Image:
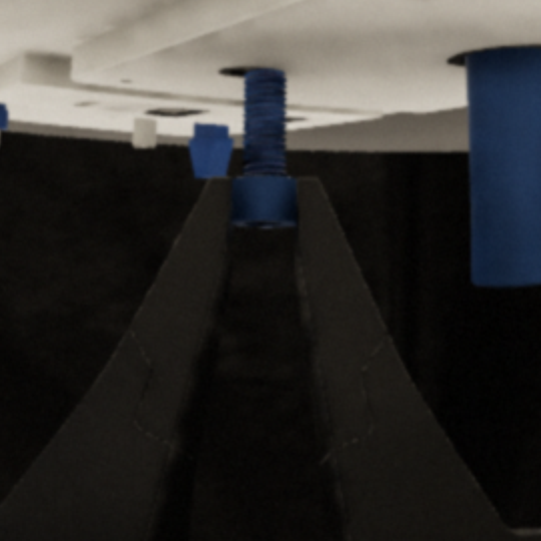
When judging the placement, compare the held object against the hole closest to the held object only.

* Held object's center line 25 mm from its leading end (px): (265, 205)
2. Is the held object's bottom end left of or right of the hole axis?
Right
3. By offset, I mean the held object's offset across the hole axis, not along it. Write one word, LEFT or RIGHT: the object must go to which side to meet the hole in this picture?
LEFT
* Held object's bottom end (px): (265, 74)
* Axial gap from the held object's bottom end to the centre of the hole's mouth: 1 mm
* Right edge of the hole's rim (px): (273, 72)
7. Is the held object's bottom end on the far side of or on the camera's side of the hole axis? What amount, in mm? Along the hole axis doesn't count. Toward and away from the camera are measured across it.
Unclear from this view: somewhere between 7 mm to the camera's side and 4 mm to the far side. A closer look or another angle would help.
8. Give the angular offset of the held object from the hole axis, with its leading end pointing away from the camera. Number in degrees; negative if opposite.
8.0
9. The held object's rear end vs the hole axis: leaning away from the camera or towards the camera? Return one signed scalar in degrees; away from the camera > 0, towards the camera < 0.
-8.0
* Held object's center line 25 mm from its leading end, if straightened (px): (264, 206)
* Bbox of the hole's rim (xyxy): [228, 68, 273, 76]
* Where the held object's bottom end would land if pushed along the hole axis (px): (265, 68)
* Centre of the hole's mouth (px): (250, 72)
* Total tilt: 8.0°
